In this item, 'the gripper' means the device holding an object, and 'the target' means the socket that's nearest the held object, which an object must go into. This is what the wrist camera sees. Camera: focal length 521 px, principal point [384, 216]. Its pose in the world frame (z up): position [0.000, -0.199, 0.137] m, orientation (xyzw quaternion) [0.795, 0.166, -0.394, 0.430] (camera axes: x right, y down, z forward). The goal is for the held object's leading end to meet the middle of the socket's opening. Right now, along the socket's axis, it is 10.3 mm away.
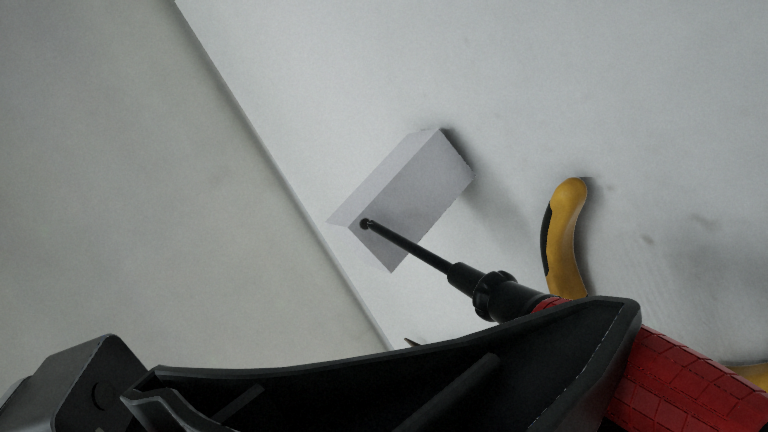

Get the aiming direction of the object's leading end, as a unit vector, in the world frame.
[-0.85, -0.53, -0.05]
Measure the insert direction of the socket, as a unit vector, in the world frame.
[-0.74, -0.67, 0.00]
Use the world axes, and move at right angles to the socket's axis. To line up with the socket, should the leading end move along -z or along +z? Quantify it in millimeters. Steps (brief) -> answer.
Move down in the image ≈ 0.8 mm, along [0.49, -0.53, 0.69]
Move farther from the camera ≈ 3.1 mm, along [0.47, -0.51, -0.72]
z: 0.8 × 0.69 + 3.1 × -0.72 = -1.7 mm
So: 1.7 mm -z
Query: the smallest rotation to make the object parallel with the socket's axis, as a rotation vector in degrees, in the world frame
[-2, 2, 10]
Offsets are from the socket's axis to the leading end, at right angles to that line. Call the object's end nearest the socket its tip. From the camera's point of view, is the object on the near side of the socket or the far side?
The near side.
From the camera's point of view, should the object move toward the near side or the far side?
Toward the far side.
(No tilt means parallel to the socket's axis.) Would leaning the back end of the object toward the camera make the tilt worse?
No
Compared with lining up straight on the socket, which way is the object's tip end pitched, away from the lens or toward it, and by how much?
Toward the lens, 5°
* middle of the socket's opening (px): [365, 223]
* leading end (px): [368, 222]
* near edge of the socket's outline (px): [360, 223]
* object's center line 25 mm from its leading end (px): [394, 237]
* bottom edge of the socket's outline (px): [364, 229]
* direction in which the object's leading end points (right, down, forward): [-0.46, -0.24, 0.86]
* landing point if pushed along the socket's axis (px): [359, 221]
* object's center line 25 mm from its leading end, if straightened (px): [391, 227]
